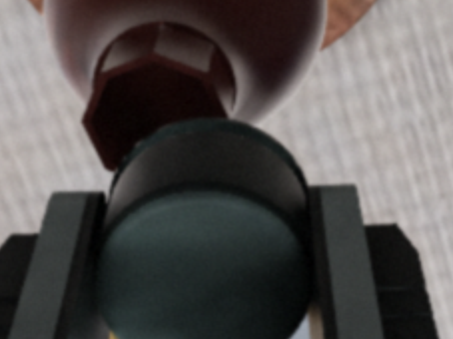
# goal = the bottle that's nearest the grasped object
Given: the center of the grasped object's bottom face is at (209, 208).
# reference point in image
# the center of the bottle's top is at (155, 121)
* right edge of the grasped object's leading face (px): (309, 224)
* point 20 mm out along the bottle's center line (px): (137, 188)
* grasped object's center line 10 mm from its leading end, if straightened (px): (205, 249)
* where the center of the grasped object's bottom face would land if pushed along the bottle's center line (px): (215, 159)

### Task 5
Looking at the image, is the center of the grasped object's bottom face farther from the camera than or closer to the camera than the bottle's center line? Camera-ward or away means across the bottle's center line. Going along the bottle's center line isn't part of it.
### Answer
farther

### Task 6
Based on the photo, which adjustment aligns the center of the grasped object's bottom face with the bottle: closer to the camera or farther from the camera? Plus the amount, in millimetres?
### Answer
4.8 mm closer
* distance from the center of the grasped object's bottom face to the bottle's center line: 11.7 mm
